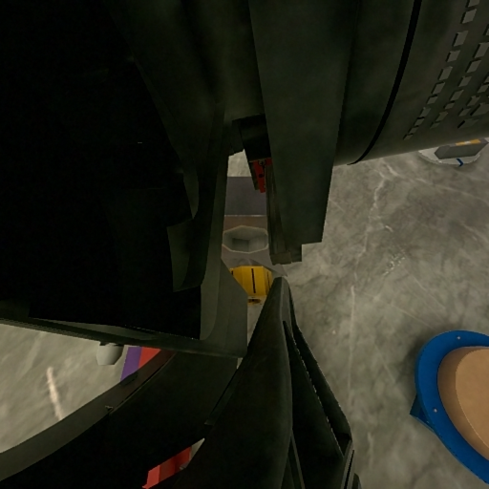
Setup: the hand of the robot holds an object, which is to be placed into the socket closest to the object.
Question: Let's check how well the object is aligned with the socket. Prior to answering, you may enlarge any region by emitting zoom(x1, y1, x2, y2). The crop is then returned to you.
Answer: zoom(200, 190, 320, 310)
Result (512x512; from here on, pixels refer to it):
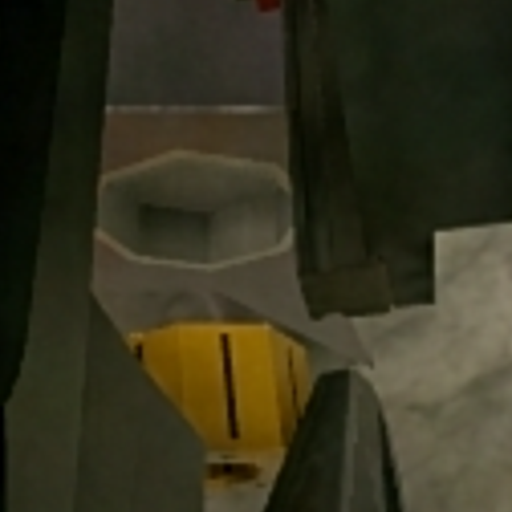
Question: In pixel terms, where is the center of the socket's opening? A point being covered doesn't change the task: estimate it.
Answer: [196, 217]
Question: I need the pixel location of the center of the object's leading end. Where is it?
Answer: [194, 356]
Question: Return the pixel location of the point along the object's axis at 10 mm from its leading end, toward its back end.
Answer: [200, 423]
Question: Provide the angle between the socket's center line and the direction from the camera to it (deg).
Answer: 60°
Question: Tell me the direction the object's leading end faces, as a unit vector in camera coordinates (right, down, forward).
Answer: [-0.07, -0.89, 0.45]
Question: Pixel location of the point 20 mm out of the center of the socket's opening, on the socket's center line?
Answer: [195, 332]
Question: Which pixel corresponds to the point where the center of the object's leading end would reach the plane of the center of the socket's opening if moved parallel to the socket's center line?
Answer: [195, 216]
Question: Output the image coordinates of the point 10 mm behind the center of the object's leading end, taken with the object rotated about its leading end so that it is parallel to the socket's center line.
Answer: [194, 422]
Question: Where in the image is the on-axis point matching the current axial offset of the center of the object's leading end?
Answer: [195, 356]
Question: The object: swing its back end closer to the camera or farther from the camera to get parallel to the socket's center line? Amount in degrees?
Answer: Closer, 2°
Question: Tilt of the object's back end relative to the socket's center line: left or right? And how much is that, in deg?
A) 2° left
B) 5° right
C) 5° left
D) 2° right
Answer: B
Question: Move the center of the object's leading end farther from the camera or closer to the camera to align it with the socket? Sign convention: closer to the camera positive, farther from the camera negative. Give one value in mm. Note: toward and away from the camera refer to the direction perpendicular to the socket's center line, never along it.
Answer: -0.1
